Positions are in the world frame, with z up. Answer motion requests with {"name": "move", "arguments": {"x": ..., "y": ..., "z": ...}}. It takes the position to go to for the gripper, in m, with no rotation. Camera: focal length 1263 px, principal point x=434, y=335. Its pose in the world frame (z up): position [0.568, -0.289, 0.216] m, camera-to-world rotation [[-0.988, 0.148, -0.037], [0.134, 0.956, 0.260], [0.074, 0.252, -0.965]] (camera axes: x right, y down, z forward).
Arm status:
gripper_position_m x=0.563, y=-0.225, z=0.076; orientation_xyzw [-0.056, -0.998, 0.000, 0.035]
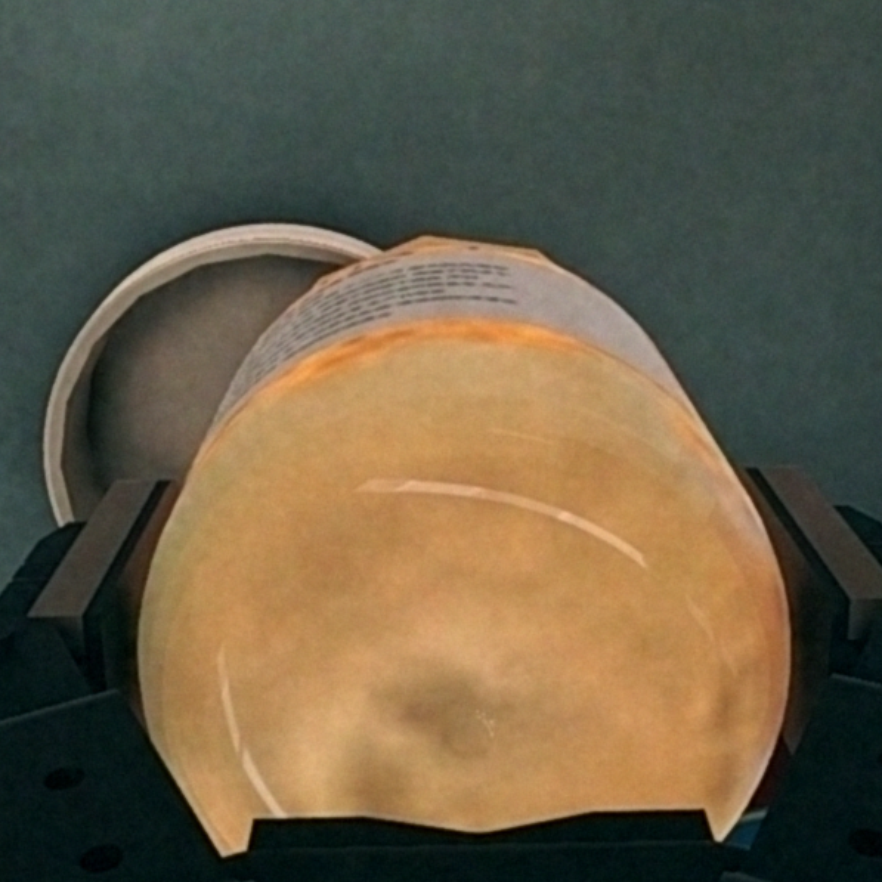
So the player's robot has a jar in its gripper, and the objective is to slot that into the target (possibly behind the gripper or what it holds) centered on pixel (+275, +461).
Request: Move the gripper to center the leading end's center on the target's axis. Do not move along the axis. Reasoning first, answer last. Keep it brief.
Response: Now at x=0.563, y=-0.225, z=0.076
Move by x=0.027, y=0.001, z=0.000
x: 0.563 + 0.027 = 0.590
y: -0.225 + 0.001 = -0.224
z: 0.076 + 0.000 = 0.076
Final answer: {"name": "move", "arguments": {"x": 0.590, "y": -0.224, "z": 0.076}}
